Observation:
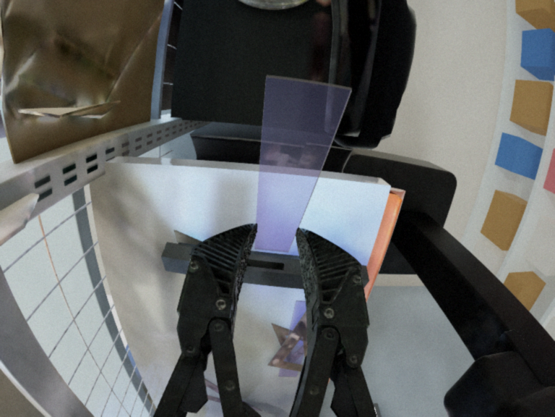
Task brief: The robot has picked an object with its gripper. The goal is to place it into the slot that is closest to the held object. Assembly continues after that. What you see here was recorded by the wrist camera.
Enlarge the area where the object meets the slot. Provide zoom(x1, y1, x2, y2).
zoom(180, 110, 360, 290)
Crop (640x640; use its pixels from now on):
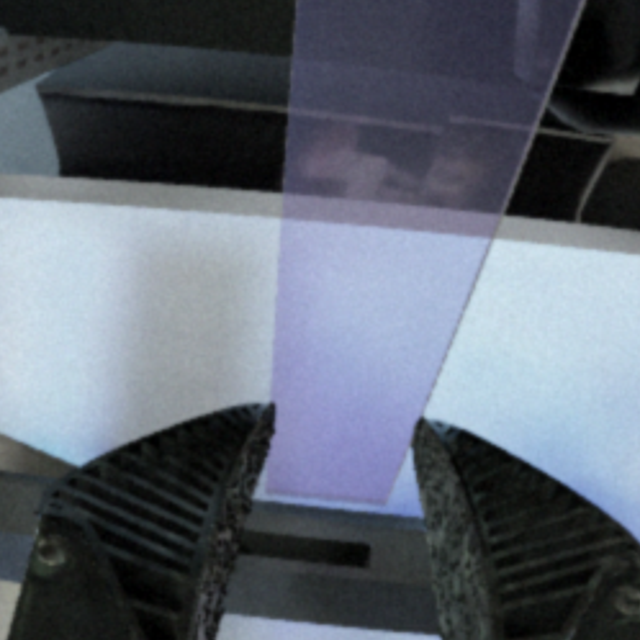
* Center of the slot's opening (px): (298,548)
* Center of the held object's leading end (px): (325,497)
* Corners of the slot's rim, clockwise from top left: (227,527), (370,544), (370,568), (223,551)
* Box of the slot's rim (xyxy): [223, 527, 370, 568]
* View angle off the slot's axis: 35°
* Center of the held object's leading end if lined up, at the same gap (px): (300,535)
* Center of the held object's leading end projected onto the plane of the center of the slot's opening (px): (323,510)

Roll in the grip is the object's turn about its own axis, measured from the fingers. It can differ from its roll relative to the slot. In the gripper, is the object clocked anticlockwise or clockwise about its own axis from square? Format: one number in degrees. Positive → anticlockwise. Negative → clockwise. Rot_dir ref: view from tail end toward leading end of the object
0

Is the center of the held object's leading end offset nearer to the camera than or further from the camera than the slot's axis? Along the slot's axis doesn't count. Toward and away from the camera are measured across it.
Further

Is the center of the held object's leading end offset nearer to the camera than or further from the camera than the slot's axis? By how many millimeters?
Further, 12 mm

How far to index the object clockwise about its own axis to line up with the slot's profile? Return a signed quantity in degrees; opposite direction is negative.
0

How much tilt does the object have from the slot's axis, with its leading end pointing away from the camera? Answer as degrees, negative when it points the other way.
19

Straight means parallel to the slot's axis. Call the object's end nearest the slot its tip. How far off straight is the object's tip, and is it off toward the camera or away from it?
19°, away from the camera
